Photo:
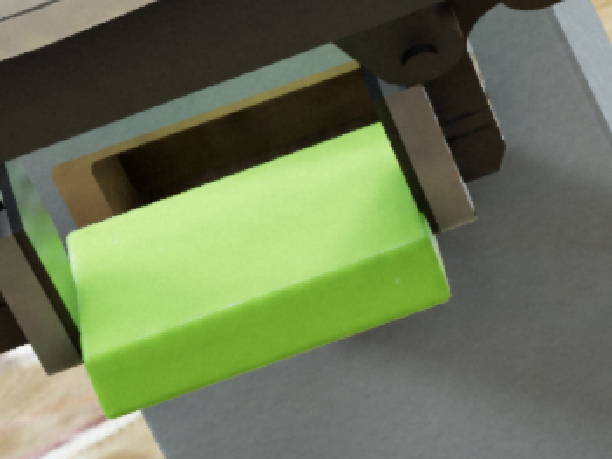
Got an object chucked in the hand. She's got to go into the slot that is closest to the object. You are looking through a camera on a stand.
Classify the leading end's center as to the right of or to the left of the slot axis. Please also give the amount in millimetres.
Left, 1.4 mm

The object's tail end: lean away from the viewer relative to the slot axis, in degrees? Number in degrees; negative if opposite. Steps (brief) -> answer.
Leading end at x=242, y=203
30 mm back along its center line: x=255, y=281
If it were straight, that would be at x=211, y=310
The difference has a component of 36.0 px toward the viewer
At about 6.54 px/mm, that's 36.0 / 6.54 = 5.5 mm
Its tail end leans asin(5.5 / 30) = 11° that way, so its leading end points away from the viewer
So: -11

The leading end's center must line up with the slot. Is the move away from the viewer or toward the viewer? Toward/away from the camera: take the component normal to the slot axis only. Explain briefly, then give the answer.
Leading end at x=242, y=203, slot at x=270, y=141
Gap along the axis ≈ 11.6 mm
Pushed straight in, it lands at x=253, y=164
Its miss has a component of 26.4 px away from the viewer
Scale that way ≈ 6.36 px/mm
Offset = 26.4 / 6.36 = 4.2 mm
So: Toward

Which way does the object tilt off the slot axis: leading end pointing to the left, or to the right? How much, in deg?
Left, 9°

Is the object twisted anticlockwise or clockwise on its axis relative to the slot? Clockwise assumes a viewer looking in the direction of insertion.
Clockwise
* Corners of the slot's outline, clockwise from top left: x=87, y=163, x=419, y=46, x=455, y=119, x=124, y=235
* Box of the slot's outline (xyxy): [87, 46, 455, 235]
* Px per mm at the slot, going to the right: 7.3
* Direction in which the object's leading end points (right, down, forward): [-0.07, -0.36, 0.93]
